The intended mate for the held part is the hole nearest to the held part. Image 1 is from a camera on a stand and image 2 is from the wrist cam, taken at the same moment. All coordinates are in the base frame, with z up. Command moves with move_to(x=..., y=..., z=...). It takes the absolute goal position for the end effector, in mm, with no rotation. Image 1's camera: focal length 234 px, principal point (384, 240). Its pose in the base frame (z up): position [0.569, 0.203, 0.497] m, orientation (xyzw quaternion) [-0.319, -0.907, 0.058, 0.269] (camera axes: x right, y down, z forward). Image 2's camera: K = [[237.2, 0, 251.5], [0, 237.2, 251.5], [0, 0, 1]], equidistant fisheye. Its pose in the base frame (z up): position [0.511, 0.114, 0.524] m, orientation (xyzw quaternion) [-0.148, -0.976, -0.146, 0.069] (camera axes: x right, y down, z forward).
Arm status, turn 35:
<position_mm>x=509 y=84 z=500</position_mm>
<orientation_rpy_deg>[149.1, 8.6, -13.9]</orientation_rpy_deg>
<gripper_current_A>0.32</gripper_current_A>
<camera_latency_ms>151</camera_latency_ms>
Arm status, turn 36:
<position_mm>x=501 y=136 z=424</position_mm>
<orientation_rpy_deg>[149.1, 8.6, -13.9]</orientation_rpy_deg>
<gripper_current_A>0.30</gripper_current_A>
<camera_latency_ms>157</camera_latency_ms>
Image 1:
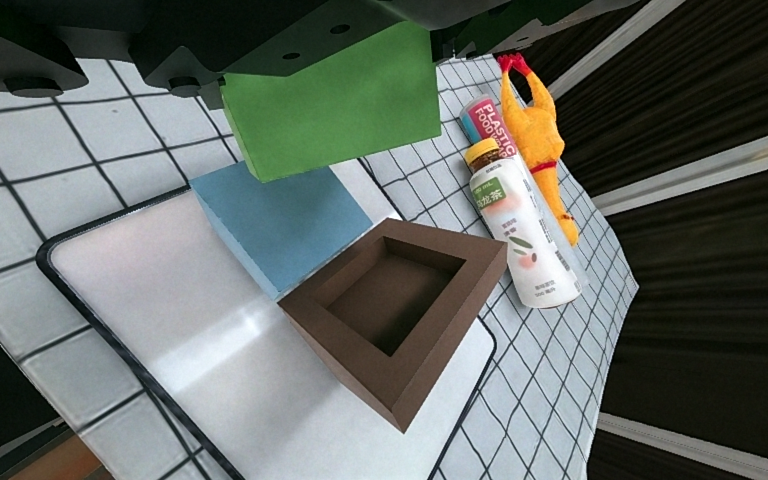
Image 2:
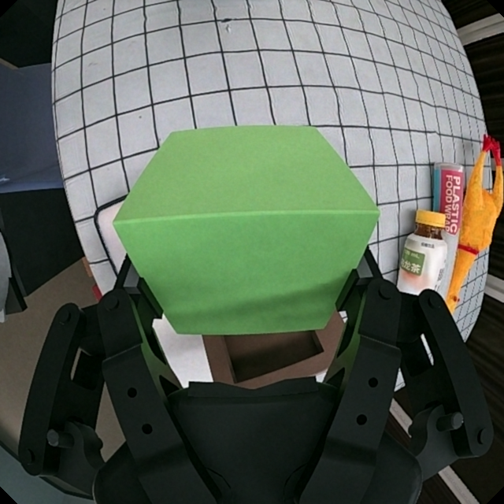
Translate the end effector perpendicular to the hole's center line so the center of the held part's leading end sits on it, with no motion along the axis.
move_to(x=499, y=138, z=427)

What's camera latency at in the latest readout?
157 ms

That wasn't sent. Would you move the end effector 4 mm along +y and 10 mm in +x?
move_to(x=511, y=140, z=424)
